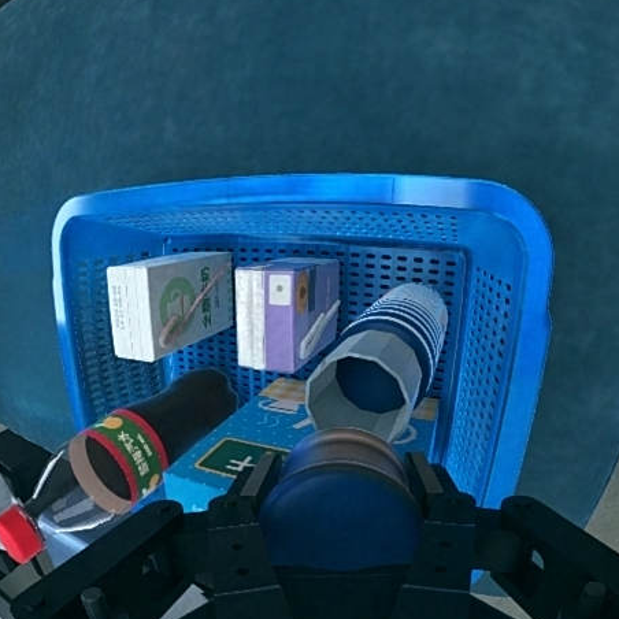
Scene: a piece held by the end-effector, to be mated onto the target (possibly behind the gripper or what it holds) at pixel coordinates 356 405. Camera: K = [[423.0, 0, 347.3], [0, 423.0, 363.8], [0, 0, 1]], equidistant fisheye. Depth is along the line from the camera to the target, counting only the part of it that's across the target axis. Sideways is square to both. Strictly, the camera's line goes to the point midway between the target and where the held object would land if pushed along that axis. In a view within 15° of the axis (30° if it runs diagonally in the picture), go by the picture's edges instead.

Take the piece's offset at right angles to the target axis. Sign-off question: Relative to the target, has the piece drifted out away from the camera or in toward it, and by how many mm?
Out away from the camera, 24.4 mm

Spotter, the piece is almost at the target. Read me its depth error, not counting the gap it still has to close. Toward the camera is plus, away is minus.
-24.4 mm

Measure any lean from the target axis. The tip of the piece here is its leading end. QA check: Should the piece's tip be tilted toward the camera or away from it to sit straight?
The tip should be tilted 14° toward the camera.

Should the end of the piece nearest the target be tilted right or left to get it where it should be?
right

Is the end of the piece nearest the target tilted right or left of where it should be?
left
